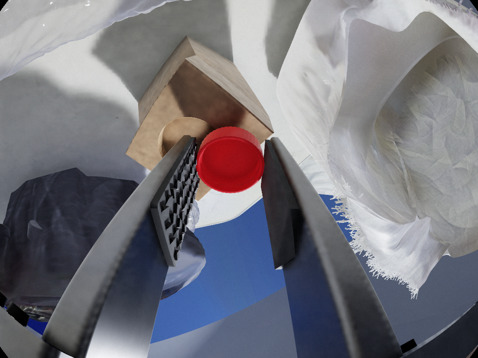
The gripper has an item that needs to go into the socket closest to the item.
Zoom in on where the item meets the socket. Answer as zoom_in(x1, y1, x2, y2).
zoom_in(100, 40, 320, 260)
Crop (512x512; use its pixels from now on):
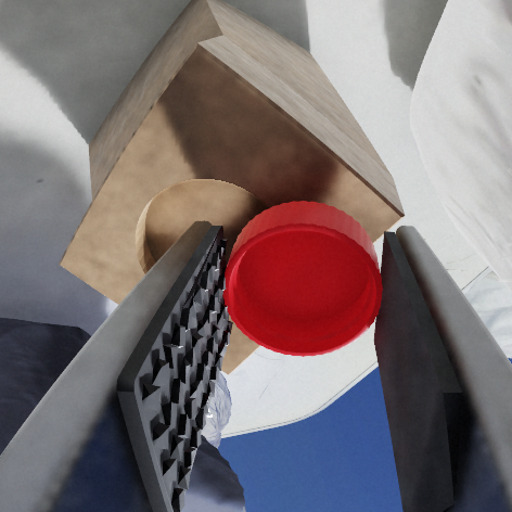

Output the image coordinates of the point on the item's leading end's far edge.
(285, 321)

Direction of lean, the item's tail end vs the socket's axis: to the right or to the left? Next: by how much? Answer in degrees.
Right, 1°

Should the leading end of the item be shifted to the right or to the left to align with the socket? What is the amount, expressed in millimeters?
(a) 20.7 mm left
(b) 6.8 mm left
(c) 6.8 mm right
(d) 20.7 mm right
a

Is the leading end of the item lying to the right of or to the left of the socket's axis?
Right

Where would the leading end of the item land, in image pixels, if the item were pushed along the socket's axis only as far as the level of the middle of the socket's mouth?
(305, 249)

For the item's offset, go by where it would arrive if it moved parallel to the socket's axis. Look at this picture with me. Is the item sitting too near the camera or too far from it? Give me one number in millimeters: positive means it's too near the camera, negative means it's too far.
+7.3 mm

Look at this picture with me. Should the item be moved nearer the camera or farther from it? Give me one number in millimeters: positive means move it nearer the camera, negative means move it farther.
-7.3 mm

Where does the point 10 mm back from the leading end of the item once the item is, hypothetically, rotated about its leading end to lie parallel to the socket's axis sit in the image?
(301, 293)

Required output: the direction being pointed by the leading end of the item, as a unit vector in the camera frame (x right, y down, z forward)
[0.00, -0.61, 0.79]

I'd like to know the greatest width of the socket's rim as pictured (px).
156 px

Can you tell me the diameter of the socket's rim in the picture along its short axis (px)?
133 px

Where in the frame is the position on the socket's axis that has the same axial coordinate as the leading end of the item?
(202, 268)

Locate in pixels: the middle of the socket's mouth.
(209, 252)

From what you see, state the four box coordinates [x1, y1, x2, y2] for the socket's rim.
[135, 178, 287, 315]

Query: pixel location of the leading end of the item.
(304, 265)
